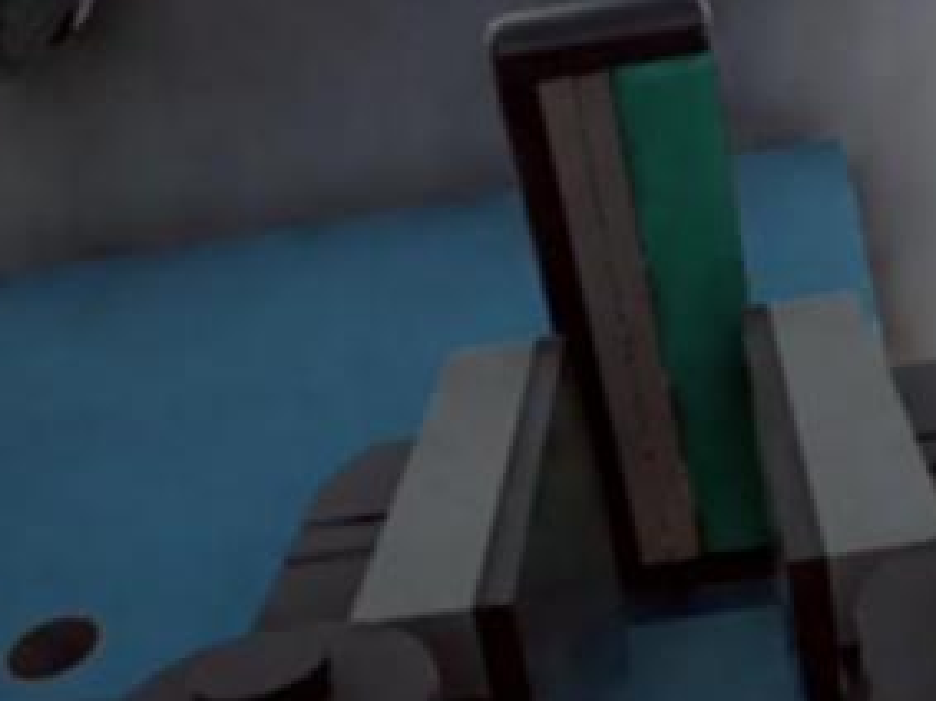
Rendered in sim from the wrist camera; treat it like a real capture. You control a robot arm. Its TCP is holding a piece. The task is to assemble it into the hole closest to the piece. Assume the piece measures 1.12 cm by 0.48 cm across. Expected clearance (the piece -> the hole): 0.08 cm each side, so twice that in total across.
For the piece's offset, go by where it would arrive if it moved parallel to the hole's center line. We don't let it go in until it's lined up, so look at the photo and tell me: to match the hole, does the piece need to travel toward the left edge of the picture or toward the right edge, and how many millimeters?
Toward the right edge, 2.6 mm

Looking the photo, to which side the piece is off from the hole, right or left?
Left

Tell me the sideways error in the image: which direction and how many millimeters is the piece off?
Left, 2.6 mm

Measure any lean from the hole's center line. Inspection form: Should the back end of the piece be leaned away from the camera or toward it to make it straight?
The back end should be leaned 7° away from the camera.

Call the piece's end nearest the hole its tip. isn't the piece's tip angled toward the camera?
no

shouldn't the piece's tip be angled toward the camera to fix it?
yes

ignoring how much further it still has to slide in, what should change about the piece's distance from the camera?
make it farther

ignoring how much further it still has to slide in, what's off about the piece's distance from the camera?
it's too close
